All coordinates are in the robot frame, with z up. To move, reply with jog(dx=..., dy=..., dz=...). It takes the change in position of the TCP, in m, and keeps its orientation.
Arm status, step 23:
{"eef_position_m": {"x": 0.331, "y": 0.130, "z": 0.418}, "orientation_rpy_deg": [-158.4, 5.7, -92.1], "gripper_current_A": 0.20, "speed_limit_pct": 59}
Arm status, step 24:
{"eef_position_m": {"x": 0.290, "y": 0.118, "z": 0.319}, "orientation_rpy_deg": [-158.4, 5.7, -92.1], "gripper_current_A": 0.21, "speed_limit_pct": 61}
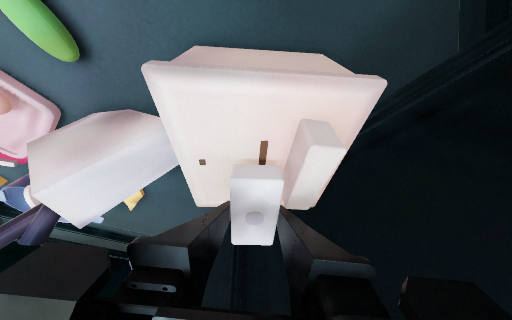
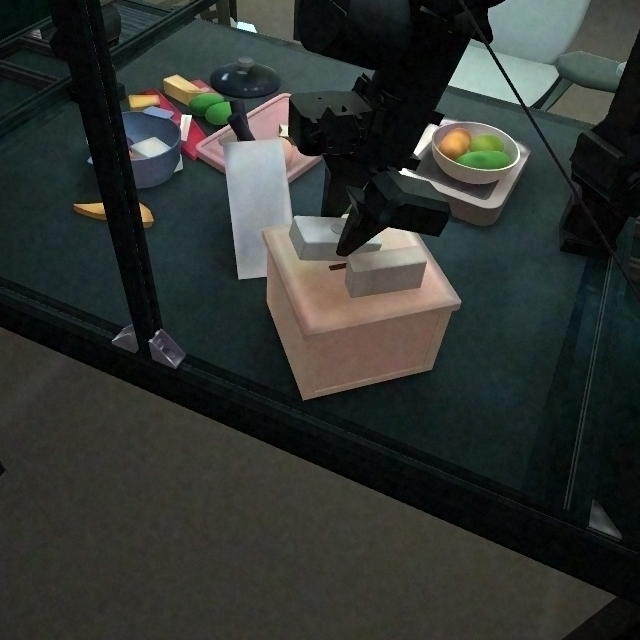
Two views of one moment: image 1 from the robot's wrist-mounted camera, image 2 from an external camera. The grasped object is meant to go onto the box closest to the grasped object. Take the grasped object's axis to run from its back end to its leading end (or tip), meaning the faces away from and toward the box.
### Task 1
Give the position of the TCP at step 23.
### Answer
{"x": 0.331, "y": 0.130, "z": 0.418}
